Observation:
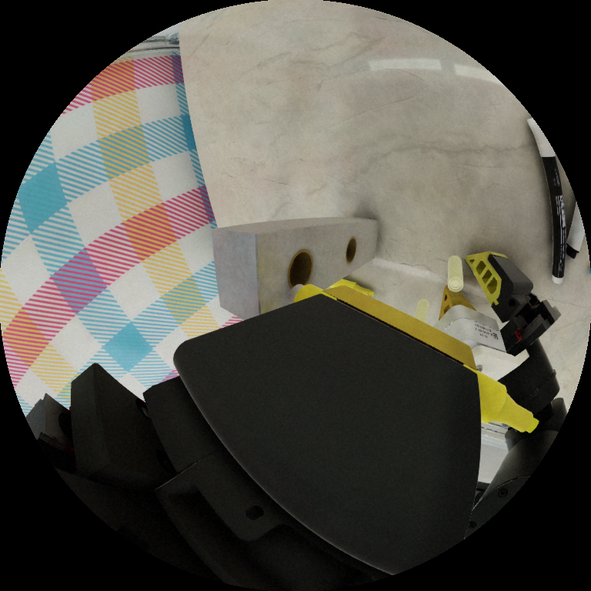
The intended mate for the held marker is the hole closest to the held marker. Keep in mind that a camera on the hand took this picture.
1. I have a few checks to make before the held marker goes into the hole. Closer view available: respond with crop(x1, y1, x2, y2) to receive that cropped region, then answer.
crop(210, 230, 350, 370)
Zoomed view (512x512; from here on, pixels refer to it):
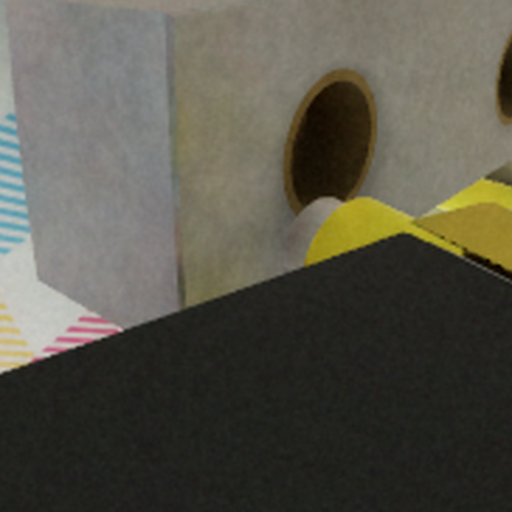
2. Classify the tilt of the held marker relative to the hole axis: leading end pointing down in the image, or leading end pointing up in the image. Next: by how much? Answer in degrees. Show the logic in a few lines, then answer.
Leading end at (313, 236)
10 mm back along its center line: (371, 268)
If it were straight, that would be at (378, 259)
The difference has a component of 10.3 px down in the image
At about 8.14 px/mm, that's 10.3 / 8.14 = 1.3 mm
Its back end leans asin(1.3 / 10) = 7° that way, so its leading end points up in the image
=> Up, 7°
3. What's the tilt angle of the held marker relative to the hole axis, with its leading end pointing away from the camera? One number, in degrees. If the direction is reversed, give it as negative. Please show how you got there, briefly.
Leading end at (313, 236)
10 mm back along its center line: (371, 268)
If it were straight, that would be at (378, 259)
The difference has a component of 3.3 px toward the camera
At about 3.78 px/mm, that's 3.3 / 3.78 = 0.9 mm
Its back end leans asin(0.9 / 10) = 5° that way, so its leading end points away from the camera
=> +5
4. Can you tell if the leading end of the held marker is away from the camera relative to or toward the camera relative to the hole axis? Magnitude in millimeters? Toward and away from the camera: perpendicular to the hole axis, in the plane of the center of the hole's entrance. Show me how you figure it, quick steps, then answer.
Leading end at (313, 236), hole at (333, 147)
Gap along the axis ≈ 2.1 mm
Pushed straight in, it lands at (300, 232)
Its miss has a component of 6.5 px toward the camera
Scale that way ≈ 4.16 px/mm
Offset = 6.5 / 4.16 = 1.6 mm
=> Toward, 1.6 mm
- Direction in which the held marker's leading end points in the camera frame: [-0.70, -0.39, 0.60]
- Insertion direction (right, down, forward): [-0.80, -0.28, 0.54]
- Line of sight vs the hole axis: 57°
